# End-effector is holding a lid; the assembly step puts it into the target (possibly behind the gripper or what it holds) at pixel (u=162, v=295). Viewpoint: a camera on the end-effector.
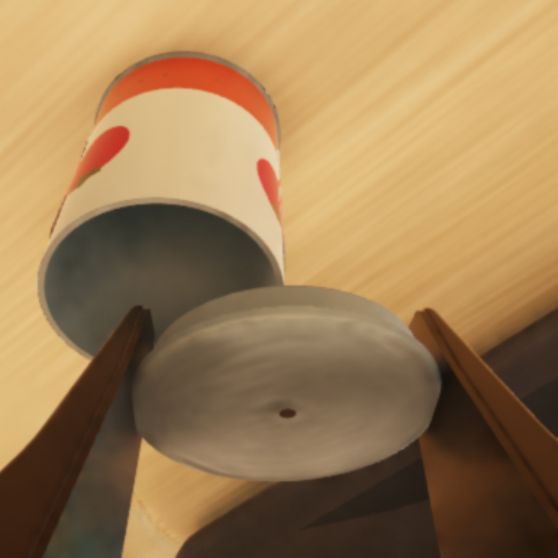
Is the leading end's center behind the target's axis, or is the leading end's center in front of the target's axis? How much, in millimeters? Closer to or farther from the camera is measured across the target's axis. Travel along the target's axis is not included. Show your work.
Leading end at x=285, y=367, target at x=162, y=295
Gap along the axis ≈ 20.5 mm
Pushed straight in, it lands at x=281, y=274
Its miss has a component of 25.5 px toward the viewer
Scale that way ≈ 4.13 px/mm
Offset = 25.5 / 4.13 = 6.2 mm
Answer: 6.2 mm in front

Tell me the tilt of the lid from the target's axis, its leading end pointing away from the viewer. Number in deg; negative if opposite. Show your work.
If it were straight, the lid would be seen about 50° from end-on
It's seen about 59° from end-on
Its tail end leans 59 - 50 = 9° away from the viewer, so its leading end points toward the viewer
Answer: -9

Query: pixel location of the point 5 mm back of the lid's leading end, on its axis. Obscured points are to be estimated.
x=286, y=397

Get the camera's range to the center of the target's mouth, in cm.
13.5 cm

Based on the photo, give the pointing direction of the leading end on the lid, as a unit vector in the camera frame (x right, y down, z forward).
[-0.05, -0.62, 0.79]

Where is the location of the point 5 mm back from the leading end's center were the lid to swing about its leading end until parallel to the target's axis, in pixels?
x=286, y=394

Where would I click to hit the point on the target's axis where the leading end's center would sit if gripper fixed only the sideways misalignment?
x=147, y=391
